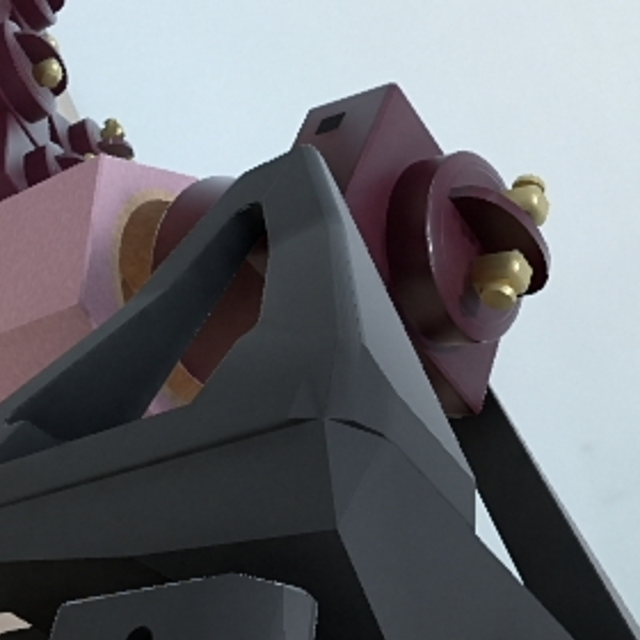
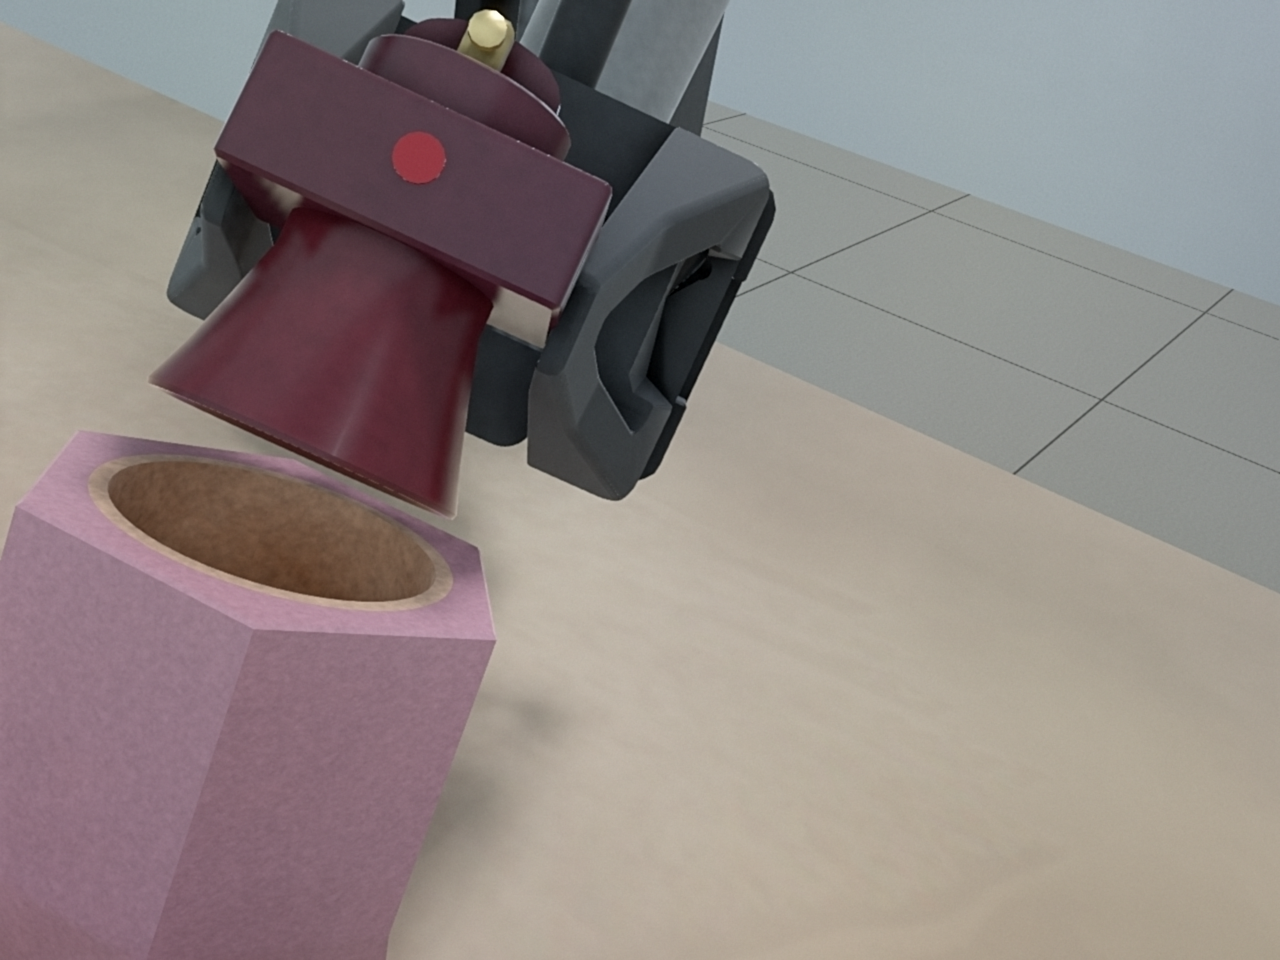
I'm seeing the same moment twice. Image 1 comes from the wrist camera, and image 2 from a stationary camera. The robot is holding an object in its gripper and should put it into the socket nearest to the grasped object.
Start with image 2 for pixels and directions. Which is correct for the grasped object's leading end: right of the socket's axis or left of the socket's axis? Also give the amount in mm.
0 mm
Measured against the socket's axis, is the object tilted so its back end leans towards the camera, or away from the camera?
away
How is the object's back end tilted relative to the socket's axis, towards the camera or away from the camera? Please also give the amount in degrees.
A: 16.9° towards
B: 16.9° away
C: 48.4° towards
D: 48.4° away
B
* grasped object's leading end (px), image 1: (234, 285)
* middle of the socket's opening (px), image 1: (189, 302)
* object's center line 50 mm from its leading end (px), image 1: (456, 249)
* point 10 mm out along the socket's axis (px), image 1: (230, 288)
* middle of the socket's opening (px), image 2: (277, 527)
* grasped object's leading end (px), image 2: (303, 453)
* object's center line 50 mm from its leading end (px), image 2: (458, 123)
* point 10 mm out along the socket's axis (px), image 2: (299, 459)
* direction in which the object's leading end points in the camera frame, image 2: [-0.40, 0.91, -0.10]
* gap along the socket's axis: 11 mm
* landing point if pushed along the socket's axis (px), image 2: (279, 528)
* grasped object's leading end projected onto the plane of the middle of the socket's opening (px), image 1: (189, 301)
